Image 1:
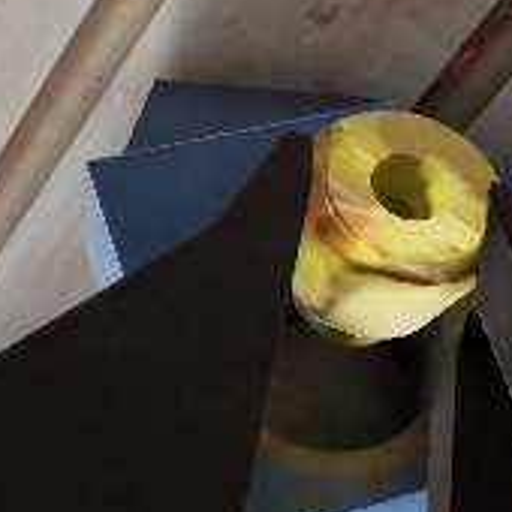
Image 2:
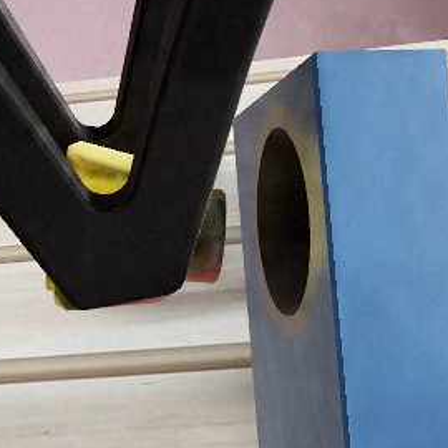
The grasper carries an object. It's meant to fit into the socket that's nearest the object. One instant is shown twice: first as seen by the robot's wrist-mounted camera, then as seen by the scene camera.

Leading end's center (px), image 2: [220, 237]

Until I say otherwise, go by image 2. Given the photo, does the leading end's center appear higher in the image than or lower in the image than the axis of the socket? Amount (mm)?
1.5 mm lower
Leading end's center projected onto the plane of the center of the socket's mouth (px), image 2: [279, 233]

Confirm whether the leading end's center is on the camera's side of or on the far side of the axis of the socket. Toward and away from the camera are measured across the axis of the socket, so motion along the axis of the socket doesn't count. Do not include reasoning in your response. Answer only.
Far side

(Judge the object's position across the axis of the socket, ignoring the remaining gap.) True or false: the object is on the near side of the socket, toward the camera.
False

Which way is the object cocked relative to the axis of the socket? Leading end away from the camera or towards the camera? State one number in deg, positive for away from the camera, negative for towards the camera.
-6

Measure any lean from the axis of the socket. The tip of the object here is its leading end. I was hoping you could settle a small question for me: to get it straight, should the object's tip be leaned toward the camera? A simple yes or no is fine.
No
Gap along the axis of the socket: 8.5 mm
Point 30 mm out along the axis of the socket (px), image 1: [368, 187]
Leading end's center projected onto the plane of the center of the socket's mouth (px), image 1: [337, 336]
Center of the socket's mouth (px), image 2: [281, 222]
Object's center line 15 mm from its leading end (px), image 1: [387, 226]
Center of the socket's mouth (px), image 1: [328, 348]

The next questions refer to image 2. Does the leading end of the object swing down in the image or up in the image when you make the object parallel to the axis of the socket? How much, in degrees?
7° up

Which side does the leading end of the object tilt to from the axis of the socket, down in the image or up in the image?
Down
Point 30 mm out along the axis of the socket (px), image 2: [64, 236]
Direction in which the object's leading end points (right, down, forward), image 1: [-0.25, 0.67, 0.70]
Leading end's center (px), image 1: [347, 294]
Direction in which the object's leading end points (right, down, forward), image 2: [0.98, 0.06, 0.17]
